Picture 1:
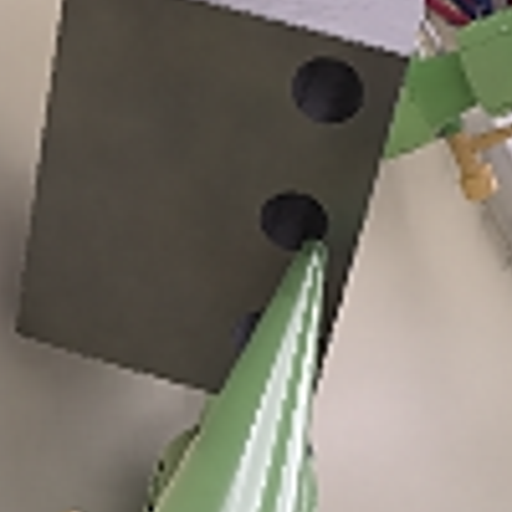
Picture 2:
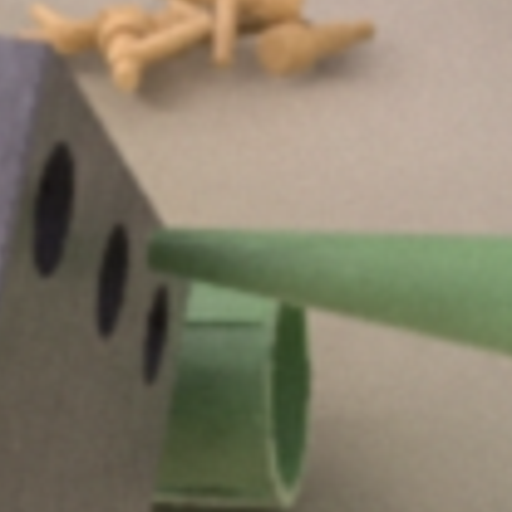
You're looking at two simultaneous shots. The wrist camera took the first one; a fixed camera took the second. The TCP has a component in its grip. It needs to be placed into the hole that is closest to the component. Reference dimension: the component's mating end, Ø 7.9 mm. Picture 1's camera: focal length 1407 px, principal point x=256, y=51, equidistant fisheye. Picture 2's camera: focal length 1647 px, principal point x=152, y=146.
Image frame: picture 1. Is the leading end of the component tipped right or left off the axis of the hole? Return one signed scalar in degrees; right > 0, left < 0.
0.1
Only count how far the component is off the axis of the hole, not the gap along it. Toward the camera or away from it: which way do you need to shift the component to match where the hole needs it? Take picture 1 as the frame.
Toward
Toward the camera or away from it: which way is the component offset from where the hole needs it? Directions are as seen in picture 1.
Away
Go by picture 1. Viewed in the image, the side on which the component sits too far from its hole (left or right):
Right
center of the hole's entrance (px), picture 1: x=294, y=221
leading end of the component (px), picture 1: x=314, y=246
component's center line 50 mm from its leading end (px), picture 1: x=246, y=462
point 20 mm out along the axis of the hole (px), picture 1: x=269, y=295
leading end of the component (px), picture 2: x=141, y=247
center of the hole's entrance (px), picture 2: x=112, y=280
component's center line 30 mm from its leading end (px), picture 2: x=480, y=292
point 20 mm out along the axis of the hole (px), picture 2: x=339, y=312
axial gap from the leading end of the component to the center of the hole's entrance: 1.4 mm
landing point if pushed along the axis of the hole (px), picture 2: x=126, y=245
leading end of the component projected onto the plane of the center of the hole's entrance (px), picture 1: x=316, y=241
